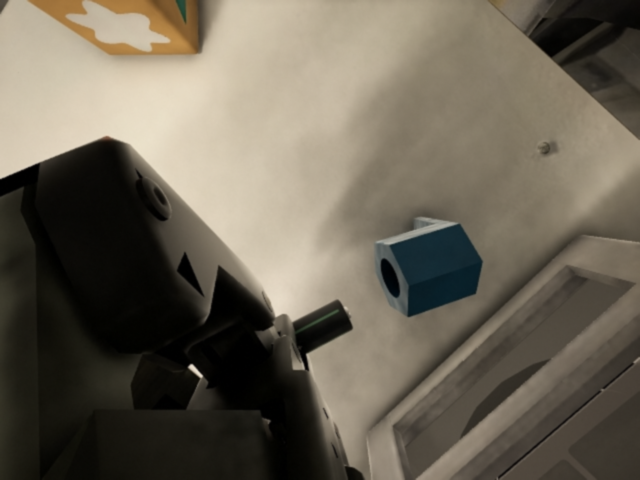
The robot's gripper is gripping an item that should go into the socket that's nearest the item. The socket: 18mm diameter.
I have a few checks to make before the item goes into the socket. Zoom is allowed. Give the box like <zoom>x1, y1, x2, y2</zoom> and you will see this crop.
<zoom>280, 200, 470, 390</zoom>
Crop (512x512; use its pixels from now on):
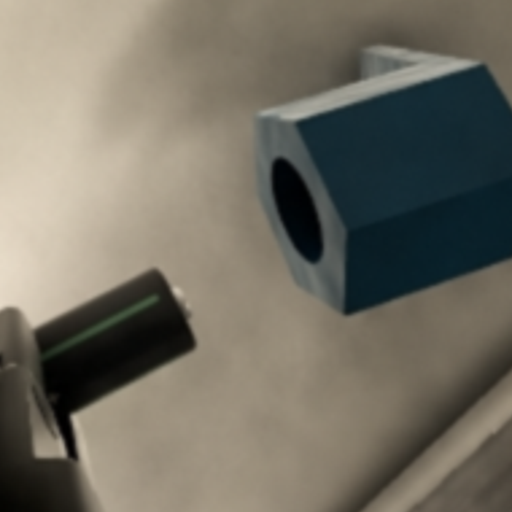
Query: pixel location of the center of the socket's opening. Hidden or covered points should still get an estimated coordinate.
[295, 210]
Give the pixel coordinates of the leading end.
[185, 301]
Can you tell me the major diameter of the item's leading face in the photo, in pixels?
89 px
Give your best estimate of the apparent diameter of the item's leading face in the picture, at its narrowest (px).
4 px
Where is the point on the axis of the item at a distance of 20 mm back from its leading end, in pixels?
[70, 360]
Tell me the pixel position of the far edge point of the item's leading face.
[182, 300]
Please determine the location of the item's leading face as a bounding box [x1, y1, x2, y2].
[165, 262, 205, 341]
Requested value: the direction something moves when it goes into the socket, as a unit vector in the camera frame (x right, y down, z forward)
[0.95, -0.28, 0.16]
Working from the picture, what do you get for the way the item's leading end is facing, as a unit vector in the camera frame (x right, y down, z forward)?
[0.90, -0.44, 0.07]
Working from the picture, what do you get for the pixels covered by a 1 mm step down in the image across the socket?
6.3
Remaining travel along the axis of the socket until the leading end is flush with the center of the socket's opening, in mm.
22.1 mm
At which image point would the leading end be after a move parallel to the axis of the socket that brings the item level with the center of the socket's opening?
[313, 258]
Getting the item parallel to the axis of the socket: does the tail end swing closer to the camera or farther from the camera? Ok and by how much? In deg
closer, 7°
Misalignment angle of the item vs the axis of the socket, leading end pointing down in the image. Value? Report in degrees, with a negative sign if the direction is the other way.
-8
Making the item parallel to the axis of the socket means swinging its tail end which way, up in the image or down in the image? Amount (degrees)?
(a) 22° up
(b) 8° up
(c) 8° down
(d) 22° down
b
